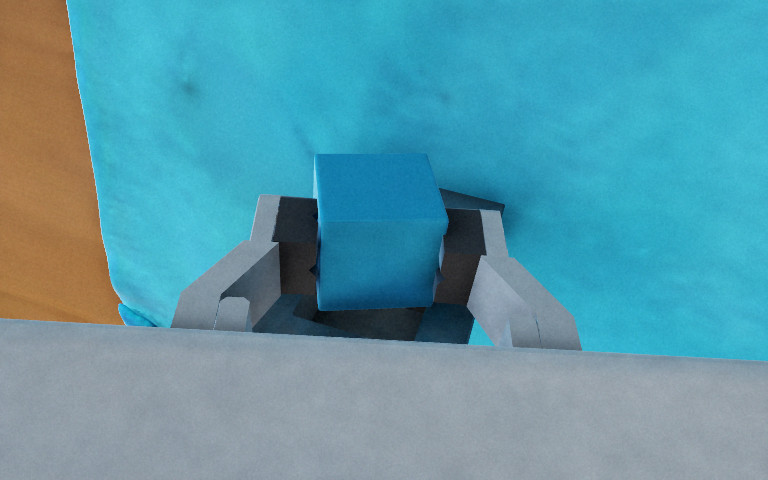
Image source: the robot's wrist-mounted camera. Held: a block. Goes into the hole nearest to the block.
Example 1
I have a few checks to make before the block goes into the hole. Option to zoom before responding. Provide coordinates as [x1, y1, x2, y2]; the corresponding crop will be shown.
[290, 120, 540, 370]
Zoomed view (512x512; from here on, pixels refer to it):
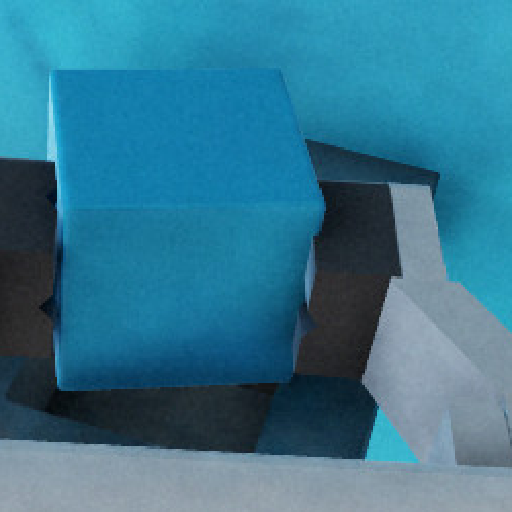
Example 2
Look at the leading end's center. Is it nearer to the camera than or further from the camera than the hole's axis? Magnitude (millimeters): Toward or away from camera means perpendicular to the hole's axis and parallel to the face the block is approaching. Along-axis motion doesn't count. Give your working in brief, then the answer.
Leading end at [163, 311], hole at [160, 354]
Gap along the axis ≈ 5.7 mm
Pushed straight in, it lands at [160, 343]
Its miss has a component of 10.5 px further from the camera
Scale that way ≈ 5.4 px/mm
Offset = 10.5 / 5.4 = 1.9 mm
So: 1.9 mm further
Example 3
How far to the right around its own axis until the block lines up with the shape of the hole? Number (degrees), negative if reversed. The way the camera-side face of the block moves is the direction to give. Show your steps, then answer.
Across its leading end, its midline runs from [51, 315] to [272, 308]
Matched to the hole, that would run from [58, 283] to [271, 341]
So it's rolled about 25° to the right
So: -25
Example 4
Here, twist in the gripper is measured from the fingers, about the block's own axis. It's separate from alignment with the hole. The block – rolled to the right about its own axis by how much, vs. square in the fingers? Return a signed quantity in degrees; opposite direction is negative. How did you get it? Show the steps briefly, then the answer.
Across its leading end, its midline runs from [51, 315] to [272, 308]
Square in the fingers, that would run from [51, 305] to [274, 318]
So it's rolled about 8° to the right
So: 8
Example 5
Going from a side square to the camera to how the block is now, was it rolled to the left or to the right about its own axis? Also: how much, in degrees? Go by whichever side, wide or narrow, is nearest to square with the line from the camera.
11° right
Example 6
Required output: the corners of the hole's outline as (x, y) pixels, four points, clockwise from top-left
[86, 253], [303, 313], [247, 471], [2, 399]
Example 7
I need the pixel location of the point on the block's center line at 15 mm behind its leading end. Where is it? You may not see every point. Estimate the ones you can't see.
[172, 223]
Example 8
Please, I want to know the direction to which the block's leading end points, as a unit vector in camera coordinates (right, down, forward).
[-0.09, 0.75, 0.66]
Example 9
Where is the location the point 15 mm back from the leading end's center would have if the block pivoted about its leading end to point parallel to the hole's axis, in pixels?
[173, 222]
